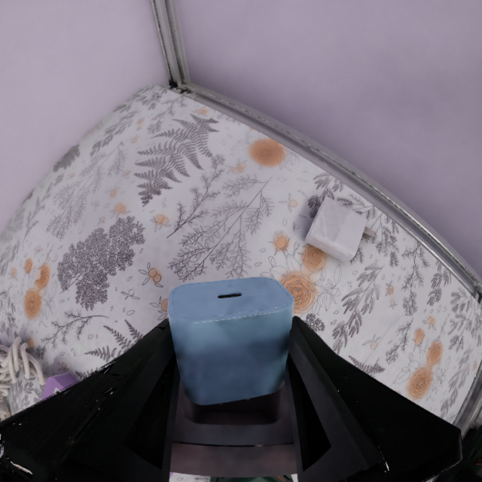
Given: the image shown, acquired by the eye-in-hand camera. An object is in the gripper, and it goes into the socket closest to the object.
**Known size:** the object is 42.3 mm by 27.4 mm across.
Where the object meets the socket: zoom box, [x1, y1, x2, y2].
[140, 260, 350, 470]
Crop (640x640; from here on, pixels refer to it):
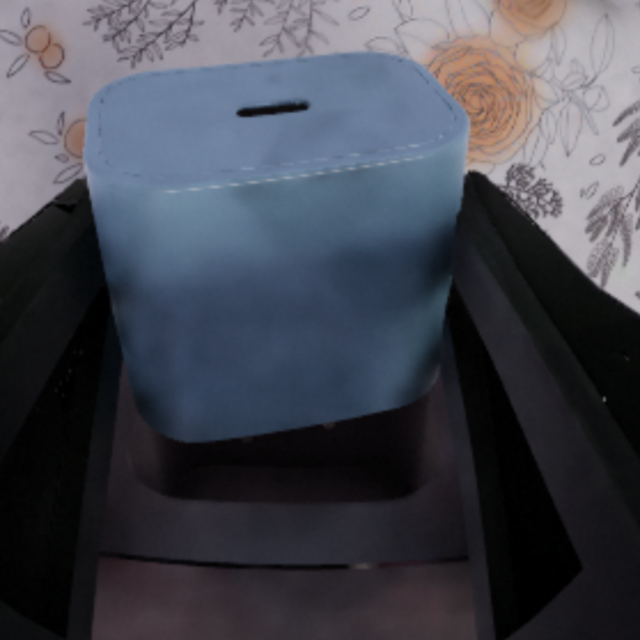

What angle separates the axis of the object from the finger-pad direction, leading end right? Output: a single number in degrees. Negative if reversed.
0

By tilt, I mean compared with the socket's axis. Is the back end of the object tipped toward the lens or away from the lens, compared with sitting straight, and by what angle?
Toward the lens, 6°

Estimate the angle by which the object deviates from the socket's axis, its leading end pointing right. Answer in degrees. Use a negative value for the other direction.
0

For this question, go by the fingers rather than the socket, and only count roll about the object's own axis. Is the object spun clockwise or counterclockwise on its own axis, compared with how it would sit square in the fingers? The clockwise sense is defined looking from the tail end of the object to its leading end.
counterclockwise

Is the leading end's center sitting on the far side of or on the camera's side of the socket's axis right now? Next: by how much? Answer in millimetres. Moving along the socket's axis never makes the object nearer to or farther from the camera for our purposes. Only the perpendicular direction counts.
0 mm

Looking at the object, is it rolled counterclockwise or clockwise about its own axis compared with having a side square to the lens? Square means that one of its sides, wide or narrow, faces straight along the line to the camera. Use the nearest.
counterclockwise

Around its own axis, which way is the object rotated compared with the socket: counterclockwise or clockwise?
counterclockwise

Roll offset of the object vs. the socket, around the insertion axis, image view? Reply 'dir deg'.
ccw 14

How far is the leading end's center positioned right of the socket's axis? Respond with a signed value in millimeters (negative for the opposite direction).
0

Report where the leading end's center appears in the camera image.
[285, 422]

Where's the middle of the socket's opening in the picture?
[284, 425]

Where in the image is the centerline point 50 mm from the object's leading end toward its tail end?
[274, 163]

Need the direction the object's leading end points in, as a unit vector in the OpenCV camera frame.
[0.01, 0.97, 0.26]

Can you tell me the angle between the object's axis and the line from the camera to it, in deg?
37°

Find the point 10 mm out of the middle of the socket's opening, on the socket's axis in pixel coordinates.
[282, 382]

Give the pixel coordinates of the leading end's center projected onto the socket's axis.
[284, 422]

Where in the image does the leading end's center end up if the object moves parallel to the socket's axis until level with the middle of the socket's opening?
[285, 425]

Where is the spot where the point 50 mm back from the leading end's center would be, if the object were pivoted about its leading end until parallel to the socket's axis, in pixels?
[273, 143]
